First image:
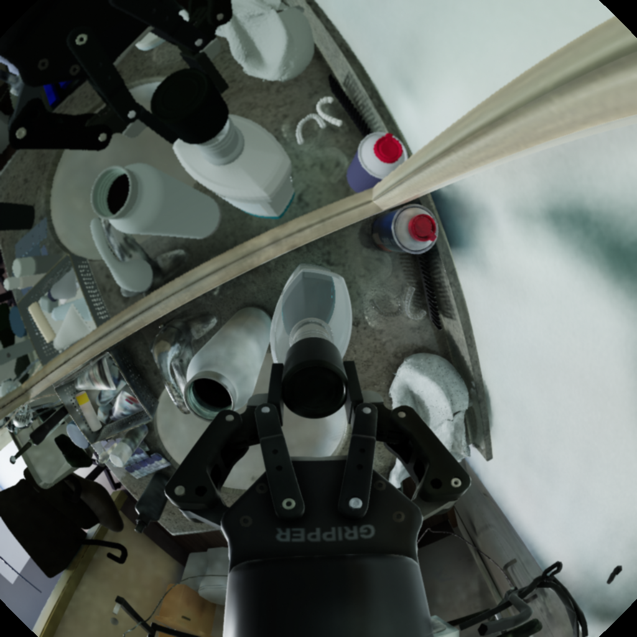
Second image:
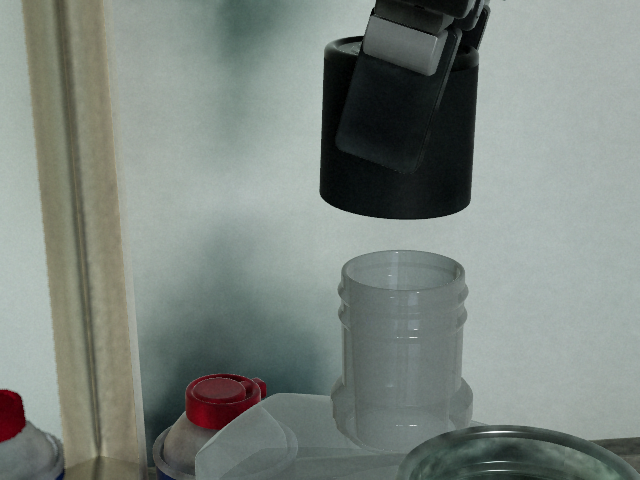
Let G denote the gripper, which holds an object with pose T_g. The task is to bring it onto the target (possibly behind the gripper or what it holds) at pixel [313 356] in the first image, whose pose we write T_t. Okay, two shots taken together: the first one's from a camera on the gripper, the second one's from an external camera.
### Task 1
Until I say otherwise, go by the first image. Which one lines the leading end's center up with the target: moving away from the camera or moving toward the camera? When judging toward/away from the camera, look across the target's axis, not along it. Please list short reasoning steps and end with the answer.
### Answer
The first image: leading end at (313, 363), target at (313, 356)
The second image: leading end at (394, 196), target at (403, 269)
Let g be the gap along the axis, d the offset away from the first image's camera, and s the offset to the right in the first image
s ≈ -0.7 mm
In the first image it looks 5.4 mm out along the axis: 0.36 g + 0.93 d = 5.4
In the second image it looks 19.7 mm out along the axis: 0.94 g - 0.05 d + 0.33 s = 19.7
Solving: g = 21.1 mm, d = -2.4 mm
So: Away
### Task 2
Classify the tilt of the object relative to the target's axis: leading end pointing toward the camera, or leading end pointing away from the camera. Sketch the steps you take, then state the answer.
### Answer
If it were straight, the object would be seen about 23° from end-on
It's seen about 25° from end-on
Its rear end leans 25 - 23 = 2° away from the camera, so its leading end points toward the camera
So: Toward
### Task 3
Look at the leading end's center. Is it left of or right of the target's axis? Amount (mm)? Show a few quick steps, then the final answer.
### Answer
Leading end at (313, 363), target at (313, 356)
Gap along the axis ≈ 21.0 mm
Pushed straight on, it lands at (312, 353)
Its miss has a component of 0.9 px left
Scale that way ≈ 1.27 px/mm
Offset = 0.9 / 1.27 = 0.7 mm
So: Left, 0.7 mm
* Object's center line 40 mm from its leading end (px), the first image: (315, 392)
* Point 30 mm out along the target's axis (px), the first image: (314, 371)
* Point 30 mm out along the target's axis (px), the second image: (404, 164)
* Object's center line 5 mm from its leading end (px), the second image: (395, 178)
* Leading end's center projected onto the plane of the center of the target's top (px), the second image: (394, 269)
